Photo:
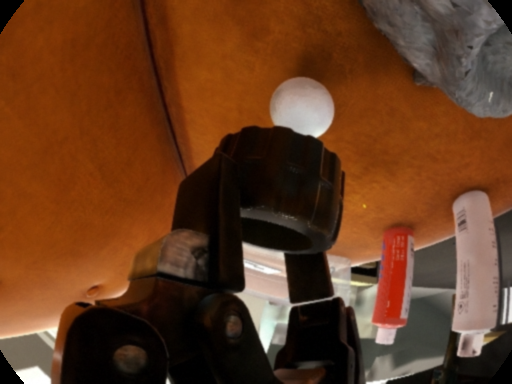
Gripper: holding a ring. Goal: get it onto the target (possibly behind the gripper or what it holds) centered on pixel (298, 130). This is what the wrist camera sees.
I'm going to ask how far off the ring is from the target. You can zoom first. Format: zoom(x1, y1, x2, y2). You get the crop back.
zoom(200, 120, 380, 300)
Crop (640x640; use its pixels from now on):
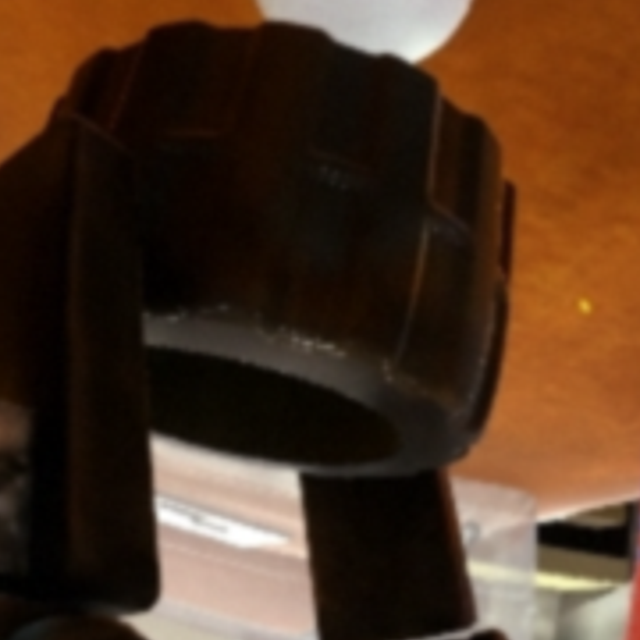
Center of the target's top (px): (350,37)
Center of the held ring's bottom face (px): (278,185)
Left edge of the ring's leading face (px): (57,141)
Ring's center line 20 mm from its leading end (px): (246,323)
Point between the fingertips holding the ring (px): (225,290)
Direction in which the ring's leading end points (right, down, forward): [0.24, -0.87, 0.44]
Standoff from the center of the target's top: 25.4 mm
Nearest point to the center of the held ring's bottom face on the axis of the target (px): (324,176)
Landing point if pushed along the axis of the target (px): (309,48)
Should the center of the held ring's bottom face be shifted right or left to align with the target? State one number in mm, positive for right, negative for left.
+5.6
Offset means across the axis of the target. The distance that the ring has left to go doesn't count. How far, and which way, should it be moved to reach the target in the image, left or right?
5.6 mm right
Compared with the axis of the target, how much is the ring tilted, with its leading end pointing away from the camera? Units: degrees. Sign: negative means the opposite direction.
-0.1
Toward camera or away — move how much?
4.2 mm toward the camera.
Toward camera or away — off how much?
4.2 mm away from the camera.
